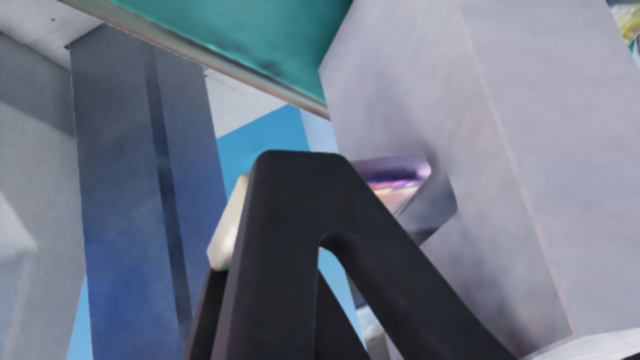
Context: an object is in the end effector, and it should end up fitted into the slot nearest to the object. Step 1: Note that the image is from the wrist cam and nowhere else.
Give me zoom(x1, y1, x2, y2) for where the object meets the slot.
zoom(130, 10, 470, 350)
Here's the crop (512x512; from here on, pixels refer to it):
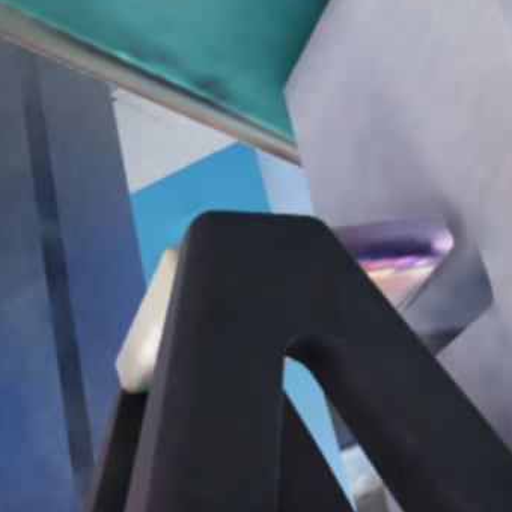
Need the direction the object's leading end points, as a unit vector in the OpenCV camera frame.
[0.87, -0.12, 0.47]
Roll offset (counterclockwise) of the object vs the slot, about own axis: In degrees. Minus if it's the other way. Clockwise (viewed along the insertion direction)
6
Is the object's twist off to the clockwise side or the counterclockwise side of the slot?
counterclockwise
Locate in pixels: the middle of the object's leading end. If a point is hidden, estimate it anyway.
[405, 283]
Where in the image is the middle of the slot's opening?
[433, 320]
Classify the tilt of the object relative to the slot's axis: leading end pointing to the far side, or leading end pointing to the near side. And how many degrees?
Far side, 6 degrees
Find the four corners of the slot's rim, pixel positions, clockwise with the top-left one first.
[475, 237], [496, 301], [396, 391], [381, 335]
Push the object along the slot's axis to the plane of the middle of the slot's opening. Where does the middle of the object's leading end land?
[431, 282]
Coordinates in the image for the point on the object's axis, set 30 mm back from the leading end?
[171, 321]
